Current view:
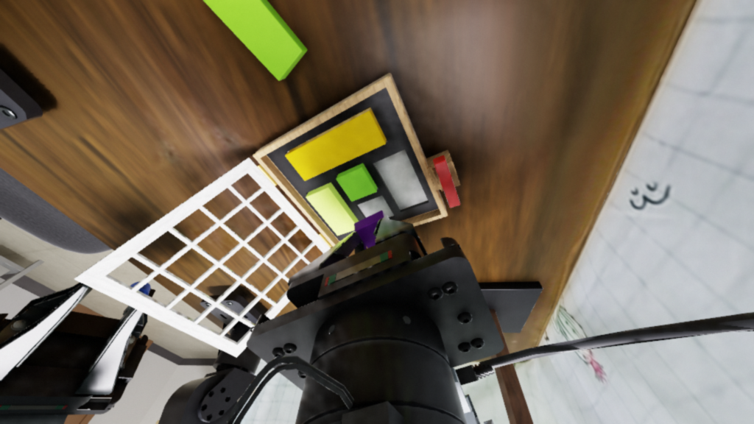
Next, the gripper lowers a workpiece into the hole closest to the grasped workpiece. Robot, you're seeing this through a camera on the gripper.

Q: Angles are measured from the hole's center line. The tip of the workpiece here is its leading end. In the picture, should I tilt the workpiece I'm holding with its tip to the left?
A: No
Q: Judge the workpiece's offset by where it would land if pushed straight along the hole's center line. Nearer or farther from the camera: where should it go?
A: farther
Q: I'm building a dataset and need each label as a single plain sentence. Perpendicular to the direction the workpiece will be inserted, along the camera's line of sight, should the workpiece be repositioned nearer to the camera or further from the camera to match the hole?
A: It should be repositioned further from the camera.
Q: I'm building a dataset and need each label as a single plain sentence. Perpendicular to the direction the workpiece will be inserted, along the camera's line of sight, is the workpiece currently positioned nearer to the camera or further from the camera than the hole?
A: It is positioned nearer to the camera.
